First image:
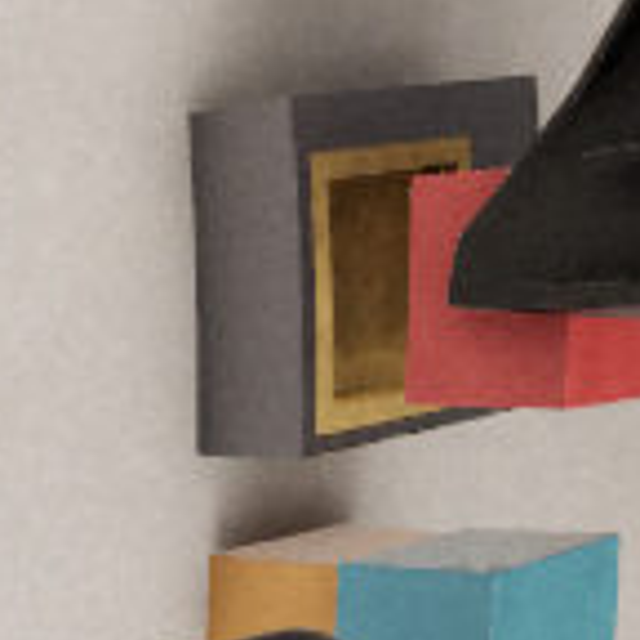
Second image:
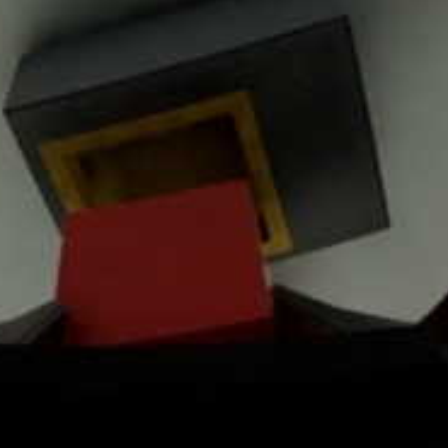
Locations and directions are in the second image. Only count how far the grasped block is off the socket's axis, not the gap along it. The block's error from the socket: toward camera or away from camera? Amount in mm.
Away from camera, 1.9 mm.
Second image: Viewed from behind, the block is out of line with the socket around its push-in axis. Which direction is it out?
Clockwise
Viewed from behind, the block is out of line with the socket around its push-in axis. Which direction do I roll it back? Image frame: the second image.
Counterclockwise
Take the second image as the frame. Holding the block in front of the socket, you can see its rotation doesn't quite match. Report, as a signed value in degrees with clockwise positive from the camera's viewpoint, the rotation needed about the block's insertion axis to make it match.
-3 degrees
